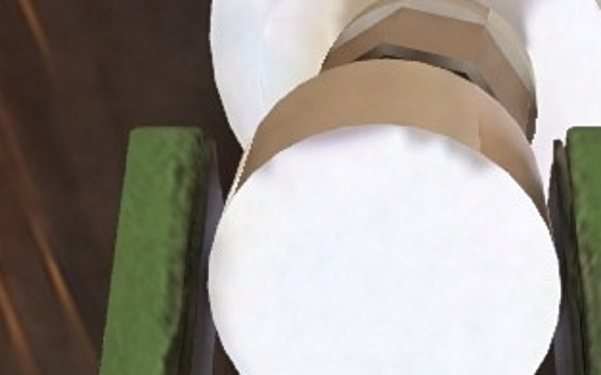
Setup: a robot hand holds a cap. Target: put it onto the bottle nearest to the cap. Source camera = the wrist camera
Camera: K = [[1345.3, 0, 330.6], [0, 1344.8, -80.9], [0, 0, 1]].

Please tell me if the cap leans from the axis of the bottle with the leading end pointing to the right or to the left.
left
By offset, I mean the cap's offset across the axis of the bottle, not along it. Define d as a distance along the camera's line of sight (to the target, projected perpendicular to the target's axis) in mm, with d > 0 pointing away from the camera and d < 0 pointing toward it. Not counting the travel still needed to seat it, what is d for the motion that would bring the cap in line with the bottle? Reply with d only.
-0.7
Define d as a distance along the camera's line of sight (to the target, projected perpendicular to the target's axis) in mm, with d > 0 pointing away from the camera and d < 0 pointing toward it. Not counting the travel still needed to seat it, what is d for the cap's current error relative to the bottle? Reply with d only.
0.7
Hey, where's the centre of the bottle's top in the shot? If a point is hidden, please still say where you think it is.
[406, 155]
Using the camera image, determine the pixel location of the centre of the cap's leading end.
[389, 205]
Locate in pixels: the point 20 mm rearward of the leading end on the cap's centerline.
[381, 298]
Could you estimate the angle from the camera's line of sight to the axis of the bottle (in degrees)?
21 degrees
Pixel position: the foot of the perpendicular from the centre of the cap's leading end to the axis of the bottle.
[390, 199]
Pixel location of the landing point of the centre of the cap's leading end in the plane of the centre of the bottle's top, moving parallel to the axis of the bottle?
[405, 161]
